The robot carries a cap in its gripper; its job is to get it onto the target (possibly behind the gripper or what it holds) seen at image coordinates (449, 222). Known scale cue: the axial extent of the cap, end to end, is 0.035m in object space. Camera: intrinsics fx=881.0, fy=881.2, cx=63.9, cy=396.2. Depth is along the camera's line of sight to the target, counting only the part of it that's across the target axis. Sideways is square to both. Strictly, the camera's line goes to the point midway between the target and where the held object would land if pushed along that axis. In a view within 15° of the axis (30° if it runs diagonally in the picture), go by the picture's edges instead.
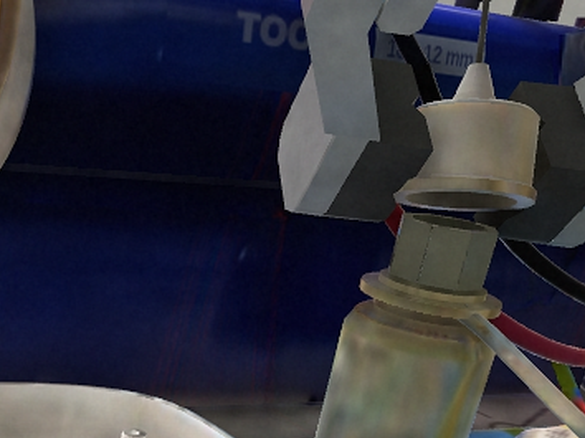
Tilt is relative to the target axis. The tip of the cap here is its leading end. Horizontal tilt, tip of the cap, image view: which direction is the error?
Right

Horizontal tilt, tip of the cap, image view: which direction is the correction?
Left

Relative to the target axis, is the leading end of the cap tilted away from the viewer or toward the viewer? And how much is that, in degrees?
15° toward

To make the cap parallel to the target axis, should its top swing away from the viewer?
No
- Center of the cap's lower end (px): x=459, y=200
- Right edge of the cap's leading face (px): x=534, y=203
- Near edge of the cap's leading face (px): x=460, y=188
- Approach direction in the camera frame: [-0.12, 0.92, 0.37]
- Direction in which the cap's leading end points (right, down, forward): [-0.10, 0.99, 0.09]
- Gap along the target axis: 3.0 mm
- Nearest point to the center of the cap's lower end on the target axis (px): x=455, y=201
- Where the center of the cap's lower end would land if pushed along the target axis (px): x=453, y=221
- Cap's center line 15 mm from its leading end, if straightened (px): x=490, y=92
